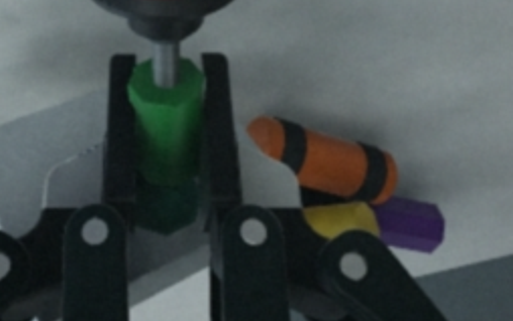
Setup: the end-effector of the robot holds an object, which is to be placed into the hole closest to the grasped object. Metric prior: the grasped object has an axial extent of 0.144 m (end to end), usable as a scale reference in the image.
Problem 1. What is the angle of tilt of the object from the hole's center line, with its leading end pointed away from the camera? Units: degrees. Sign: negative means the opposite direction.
-3
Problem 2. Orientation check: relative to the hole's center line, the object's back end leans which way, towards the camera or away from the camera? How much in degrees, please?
away, 3°
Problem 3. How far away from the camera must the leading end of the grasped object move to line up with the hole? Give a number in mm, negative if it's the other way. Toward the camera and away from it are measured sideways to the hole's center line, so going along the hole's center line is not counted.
-0.4
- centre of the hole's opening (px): (160,194)
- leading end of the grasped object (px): (169,159)
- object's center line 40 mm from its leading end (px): (165,37)
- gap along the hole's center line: 16.4 mm
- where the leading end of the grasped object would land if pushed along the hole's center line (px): (160,193)
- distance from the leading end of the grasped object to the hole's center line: 0.4 mm
